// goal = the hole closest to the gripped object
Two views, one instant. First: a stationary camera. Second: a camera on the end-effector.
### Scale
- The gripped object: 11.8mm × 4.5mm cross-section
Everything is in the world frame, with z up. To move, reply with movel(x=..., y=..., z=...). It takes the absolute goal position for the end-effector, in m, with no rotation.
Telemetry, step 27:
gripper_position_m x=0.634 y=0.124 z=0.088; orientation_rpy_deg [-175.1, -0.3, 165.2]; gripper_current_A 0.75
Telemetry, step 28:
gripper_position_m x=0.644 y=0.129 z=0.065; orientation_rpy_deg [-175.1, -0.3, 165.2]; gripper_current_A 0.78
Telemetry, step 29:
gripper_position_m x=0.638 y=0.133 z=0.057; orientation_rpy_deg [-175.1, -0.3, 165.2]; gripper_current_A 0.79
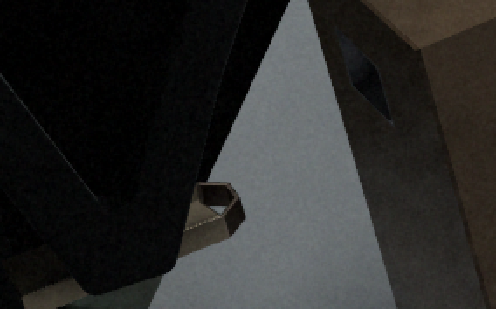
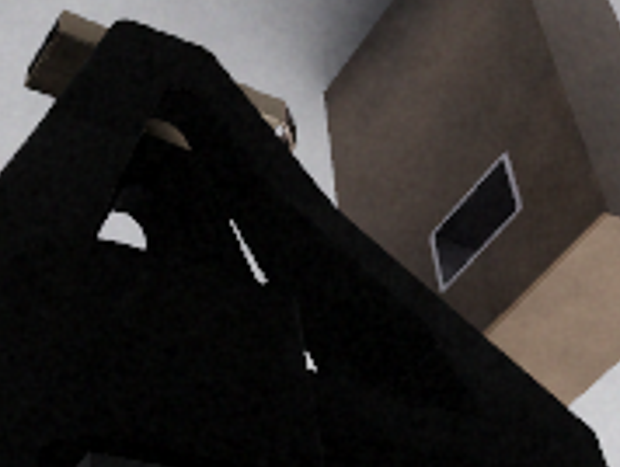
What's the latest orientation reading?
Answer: [-175.1, -0.3, 165.2]
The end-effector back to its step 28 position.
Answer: movel(x=0.644, y=0.129, z=0.065)
